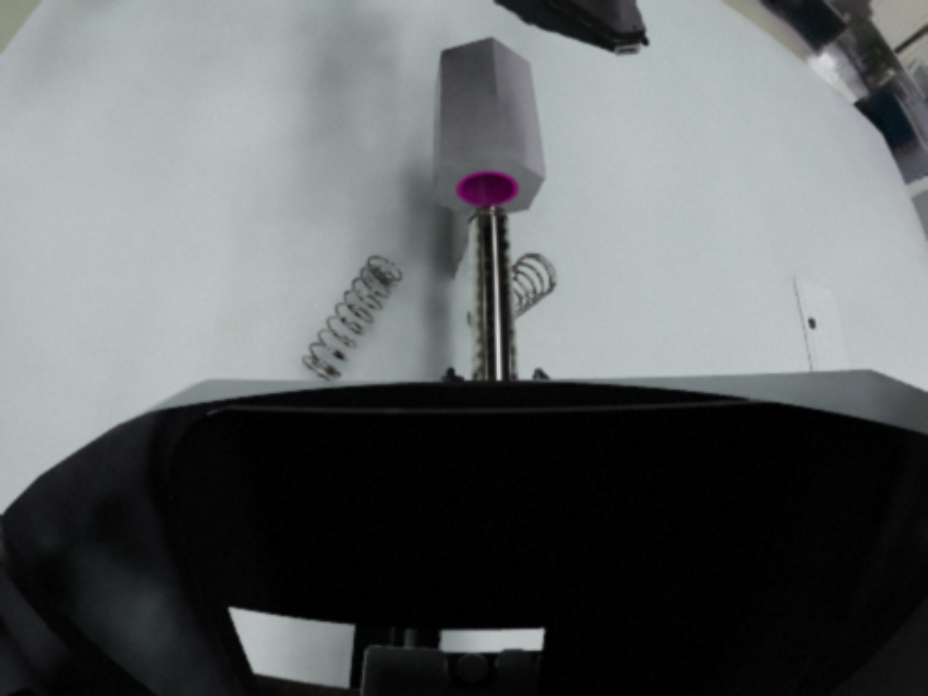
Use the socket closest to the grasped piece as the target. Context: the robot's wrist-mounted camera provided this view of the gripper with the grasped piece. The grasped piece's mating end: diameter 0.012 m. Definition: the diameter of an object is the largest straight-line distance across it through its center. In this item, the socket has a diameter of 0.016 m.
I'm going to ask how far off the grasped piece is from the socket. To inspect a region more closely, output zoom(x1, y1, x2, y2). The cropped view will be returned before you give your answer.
zoom(400, 160, 630, 390)
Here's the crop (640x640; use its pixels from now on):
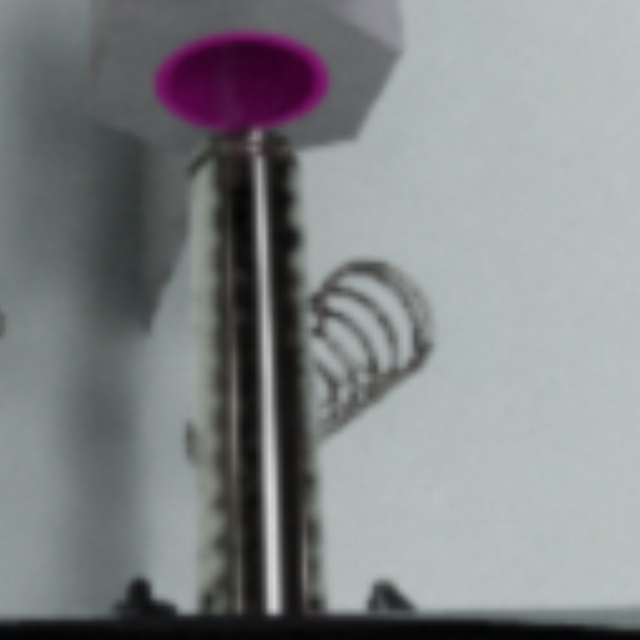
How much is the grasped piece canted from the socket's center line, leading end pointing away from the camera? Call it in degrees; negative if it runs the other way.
5
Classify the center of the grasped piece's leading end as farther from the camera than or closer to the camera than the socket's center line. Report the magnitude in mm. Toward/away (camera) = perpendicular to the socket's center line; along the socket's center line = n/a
farther, 3.8 mm
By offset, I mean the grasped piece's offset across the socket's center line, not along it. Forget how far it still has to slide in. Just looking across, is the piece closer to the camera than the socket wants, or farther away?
farther away
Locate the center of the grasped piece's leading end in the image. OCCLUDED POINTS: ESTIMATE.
(244, 157)
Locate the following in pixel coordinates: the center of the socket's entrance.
(242, 84)
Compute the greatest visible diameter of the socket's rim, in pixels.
148 px
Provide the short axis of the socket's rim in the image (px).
83 px
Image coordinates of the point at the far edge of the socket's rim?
(243, 124)
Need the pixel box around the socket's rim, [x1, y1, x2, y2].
[167, 40, 316, 124]
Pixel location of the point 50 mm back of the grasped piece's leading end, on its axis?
(262, 602)
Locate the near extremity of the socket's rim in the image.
(239, 40)
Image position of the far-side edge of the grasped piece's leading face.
(246, 189)
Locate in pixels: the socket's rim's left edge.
(167, 87)
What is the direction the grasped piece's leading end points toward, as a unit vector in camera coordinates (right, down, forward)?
[-0.01, -0.93, 0.36]
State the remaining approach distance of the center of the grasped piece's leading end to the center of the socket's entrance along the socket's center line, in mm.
7.2 mm
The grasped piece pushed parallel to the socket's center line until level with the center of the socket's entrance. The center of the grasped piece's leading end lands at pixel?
(242, 103)
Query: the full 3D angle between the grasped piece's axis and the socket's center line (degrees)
5°
